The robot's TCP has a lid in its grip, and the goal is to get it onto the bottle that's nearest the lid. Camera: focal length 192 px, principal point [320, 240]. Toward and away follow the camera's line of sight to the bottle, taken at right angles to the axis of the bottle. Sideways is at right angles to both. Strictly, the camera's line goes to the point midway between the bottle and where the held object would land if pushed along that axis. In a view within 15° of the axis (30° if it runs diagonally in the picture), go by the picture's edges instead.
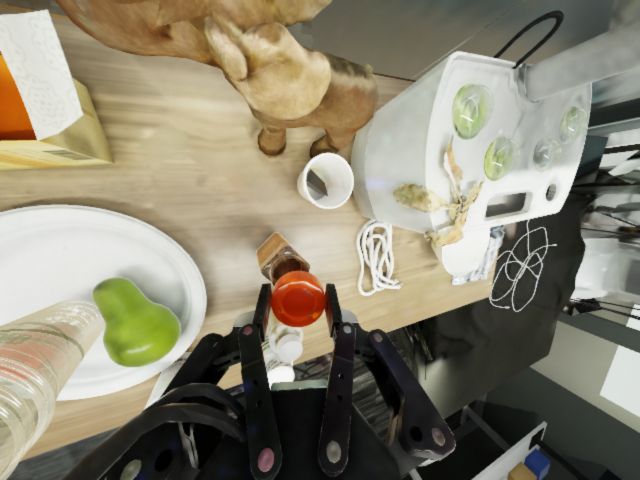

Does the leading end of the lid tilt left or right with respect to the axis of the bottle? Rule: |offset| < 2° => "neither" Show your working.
Leading end at [298, 294]
10 mm back along its center line: [298, 300]
If it were straight, that would be at [301, 300]
The difference has a component of 2.5 px left
At about 1.25 px/mm, that's 2.5 / 1.25 = 2.0 mm
Its tail end leans asin(2.0 / 10) = 12° that way, so its leading end points right
So: right

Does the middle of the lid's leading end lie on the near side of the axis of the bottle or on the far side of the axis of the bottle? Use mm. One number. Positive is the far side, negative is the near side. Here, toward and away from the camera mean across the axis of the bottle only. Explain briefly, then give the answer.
Leading end at [298, 294], bottle at [291, 276]
Gap along the axis ≈ 23.5 mm
Pushed straight on, it lands at [292, 283]
Its miss has a component of 6.3 px to the far side
Scale that way ≈ 0.92 px/mm
Offset = 6.3 / 0.92 = 6.8 mm
So: 6.8

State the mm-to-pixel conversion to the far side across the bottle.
0.9

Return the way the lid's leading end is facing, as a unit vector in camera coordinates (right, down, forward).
[-0.13, -0.21, 0.97]
